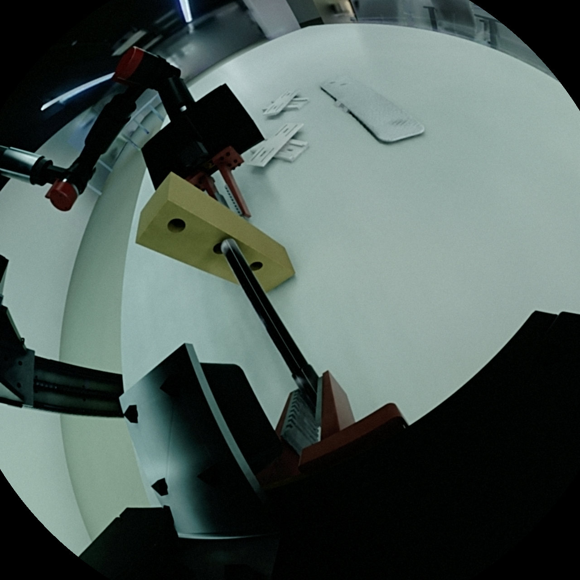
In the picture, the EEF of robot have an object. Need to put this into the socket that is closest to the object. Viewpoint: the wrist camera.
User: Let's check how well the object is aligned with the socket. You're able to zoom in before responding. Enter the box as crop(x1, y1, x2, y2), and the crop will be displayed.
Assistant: crop(160, 200, 260, 300)
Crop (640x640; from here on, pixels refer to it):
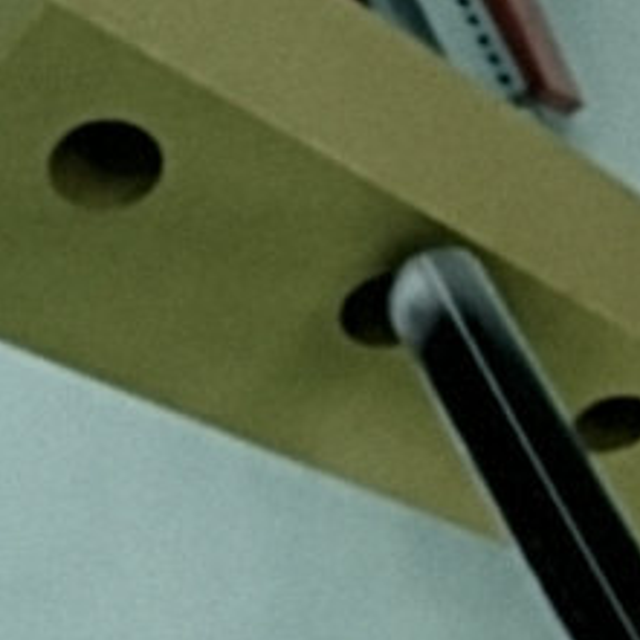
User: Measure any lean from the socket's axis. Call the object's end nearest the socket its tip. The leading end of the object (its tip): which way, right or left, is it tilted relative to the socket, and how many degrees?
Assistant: Left, 13°
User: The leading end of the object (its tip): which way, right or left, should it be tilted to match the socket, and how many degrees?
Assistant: Right, 13°
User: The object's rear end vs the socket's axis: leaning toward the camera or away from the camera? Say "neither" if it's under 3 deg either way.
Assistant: Away
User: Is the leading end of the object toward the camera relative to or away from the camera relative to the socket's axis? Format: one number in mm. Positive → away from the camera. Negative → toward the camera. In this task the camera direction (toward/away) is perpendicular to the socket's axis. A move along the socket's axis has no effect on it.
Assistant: -8.0
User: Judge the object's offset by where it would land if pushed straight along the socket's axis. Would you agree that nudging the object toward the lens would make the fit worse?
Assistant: Yes
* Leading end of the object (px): (426, 277)
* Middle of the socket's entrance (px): (390, 311)
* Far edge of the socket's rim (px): (398, 345)
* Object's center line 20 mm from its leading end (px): (501, 412)
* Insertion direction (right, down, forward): [-0.31, -0.82, 0.48]
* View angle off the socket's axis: 47 deg
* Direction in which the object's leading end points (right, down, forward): [-0.51, -0.78, 0.35]
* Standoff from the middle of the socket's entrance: 3.6 mm
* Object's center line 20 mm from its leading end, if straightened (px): (457, 417)
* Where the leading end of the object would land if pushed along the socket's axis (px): (422, 254)
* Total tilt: 14 deg
